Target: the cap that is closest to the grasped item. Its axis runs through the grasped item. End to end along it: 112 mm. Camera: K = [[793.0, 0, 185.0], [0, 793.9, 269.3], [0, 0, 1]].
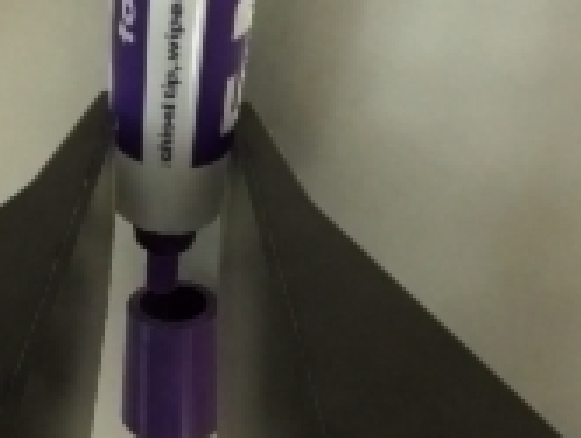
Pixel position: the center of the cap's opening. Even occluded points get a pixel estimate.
[173, 302]

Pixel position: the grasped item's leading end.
[160, 291]

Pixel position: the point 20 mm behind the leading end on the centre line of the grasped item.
[168, 192]

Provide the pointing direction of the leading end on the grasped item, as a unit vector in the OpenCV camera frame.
[-0.07, 0.72, 0.69]

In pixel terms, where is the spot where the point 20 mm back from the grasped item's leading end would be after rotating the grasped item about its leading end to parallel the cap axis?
[160, 174]

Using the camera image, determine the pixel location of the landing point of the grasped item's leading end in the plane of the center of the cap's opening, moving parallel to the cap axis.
[160, 309]

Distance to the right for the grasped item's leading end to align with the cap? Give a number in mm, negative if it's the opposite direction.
2

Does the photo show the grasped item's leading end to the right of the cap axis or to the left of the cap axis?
Left

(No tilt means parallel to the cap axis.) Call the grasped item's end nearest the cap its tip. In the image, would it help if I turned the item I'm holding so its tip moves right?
Yes

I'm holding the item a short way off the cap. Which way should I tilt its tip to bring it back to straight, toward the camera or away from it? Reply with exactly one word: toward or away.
toward

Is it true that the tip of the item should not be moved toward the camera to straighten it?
No

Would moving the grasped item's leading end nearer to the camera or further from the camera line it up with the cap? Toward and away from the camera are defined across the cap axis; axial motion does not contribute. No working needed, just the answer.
Further

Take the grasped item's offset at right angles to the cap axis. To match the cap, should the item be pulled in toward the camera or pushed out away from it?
Pushed out

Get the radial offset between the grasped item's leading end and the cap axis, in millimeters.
3 mm
